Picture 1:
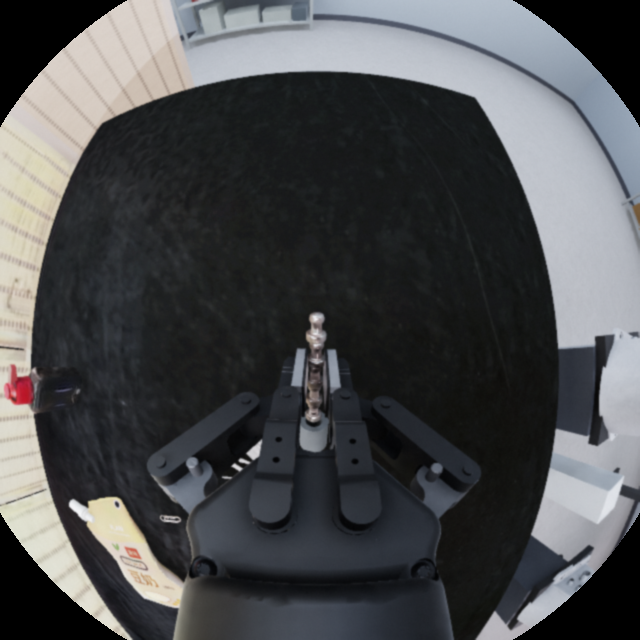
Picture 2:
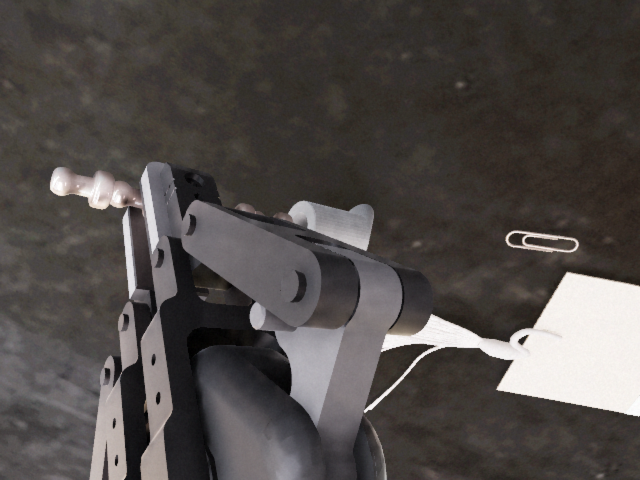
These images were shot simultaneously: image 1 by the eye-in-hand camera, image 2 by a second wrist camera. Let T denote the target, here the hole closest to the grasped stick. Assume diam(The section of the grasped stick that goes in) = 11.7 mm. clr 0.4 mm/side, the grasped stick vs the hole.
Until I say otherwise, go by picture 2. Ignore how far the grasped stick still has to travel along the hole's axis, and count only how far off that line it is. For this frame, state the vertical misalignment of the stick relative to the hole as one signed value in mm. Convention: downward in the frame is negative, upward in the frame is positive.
-1.3 mm
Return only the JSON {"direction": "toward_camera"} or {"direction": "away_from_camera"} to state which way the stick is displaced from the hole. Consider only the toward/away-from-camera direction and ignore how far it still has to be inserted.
{"direction": "toward_camera"}
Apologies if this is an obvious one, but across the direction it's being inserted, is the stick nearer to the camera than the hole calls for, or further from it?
nearer
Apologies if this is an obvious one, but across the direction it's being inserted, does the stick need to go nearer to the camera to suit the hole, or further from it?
further
